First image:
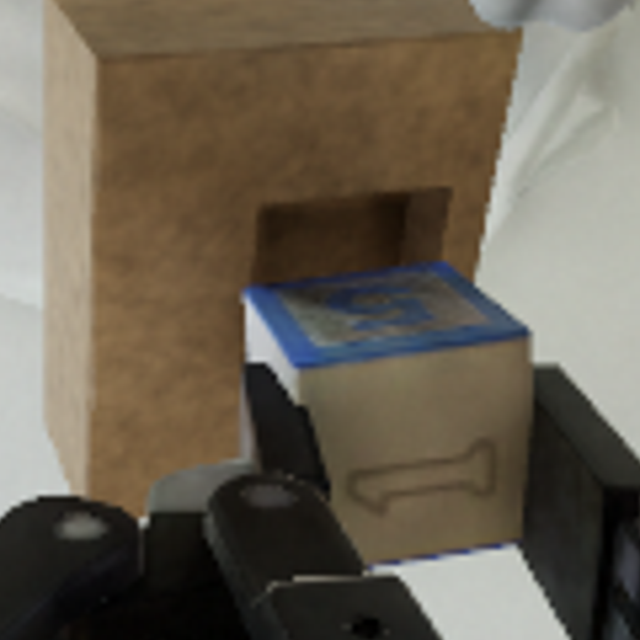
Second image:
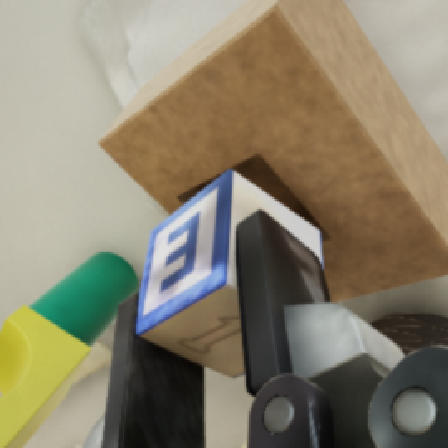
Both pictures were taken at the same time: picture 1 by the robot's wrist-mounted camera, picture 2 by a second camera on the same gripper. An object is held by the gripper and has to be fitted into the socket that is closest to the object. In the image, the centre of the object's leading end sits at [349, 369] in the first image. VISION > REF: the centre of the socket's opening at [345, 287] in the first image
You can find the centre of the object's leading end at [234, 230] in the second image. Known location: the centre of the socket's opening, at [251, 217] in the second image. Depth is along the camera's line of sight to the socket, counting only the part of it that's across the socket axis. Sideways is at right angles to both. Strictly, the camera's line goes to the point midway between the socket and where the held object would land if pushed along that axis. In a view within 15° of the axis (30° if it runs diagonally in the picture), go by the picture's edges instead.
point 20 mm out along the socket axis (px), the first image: [405, 358]
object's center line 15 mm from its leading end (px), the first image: [381, 409]
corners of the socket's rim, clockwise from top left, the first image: [258, 205], [453, 185], [422, 359], [241, 385]
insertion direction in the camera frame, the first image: [-0.30, -0.49, 0.82]
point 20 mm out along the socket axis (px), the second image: [228, 271]
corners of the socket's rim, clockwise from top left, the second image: [175, 197], [258, 152], [331, 238], [246, 268]
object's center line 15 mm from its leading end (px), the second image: [232, 280]
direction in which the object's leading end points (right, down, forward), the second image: [0.05, -0.80, 0.60]
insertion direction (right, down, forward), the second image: [0.32, -0.73, 0.61]
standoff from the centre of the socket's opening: 13 mm
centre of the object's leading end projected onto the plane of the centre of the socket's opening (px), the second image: [249, 196]
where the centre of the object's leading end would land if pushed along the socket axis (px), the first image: [315, 323]

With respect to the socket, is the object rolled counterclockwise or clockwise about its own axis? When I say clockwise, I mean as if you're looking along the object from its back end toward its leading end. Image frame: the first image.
counterclockwise

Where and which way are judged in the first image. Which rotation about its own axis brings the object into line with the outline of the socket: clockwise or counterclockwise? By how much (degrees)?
5° clockwise

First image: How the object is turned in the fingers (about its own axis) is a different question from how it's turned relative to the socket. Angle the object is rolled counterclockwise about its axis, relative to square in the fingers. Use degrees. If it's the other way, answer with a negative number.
6

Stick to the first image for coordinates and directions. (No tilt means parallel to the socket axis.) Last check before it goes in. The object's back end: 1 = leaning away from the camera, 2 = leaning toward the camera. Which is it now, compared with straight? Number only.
2

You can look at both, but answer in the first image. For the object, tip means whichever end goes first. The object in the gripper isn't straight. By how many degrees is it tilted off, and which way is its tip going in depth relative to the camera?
16°, tip away from the camera

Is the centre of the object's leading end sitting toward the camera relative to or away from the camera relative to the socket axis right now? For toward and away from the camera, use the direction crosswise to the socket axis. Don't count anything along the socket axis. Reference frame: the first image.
away

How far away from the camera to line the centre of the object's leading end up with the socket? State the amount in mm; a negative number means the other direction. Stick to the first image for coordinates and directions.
-2
